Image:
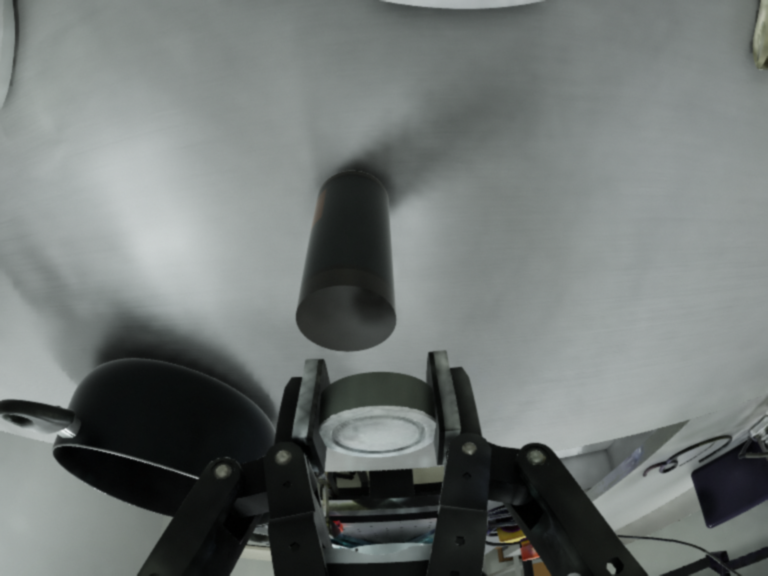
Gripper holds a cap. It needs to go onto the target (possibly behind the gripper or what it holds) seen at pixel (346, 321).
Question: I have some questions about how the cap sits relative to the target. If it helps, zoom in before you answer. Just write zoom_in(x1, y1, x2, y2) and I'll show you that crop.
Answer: zoom_in(260, 210, 550, 500)
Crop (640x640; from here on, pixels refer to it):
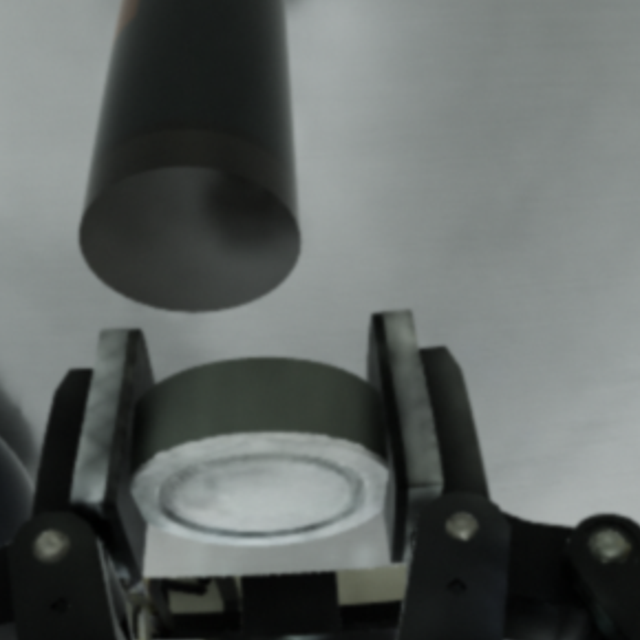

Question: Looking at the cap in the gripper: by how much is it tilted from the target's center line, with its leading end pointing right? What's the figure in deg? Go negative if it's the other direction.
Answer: -1.0

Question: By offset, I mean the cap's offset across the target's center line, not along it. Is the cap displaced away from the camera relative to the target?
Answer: Yes

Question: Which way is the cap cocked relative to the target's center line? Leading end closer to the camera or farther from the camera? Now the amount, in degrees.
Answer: closer, 0.4 degrees

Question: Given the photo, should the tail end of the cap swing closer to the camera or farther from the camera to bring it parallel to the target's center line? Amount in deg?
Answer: closer, 0.4 degrees
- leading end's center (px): (258, 425)
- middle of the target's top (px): (189, 246)
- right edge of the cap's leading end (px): (384, 422)
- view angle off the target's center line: 49.6 degrees
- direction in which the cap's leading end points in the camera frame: [-0.05, -0.71, 0.70]
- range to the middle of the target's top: 15.8 cm
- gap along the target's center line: 34.9 mm
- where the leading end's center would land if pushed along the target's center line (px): (255, 256)
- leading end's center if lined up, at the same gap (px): (183, 417)
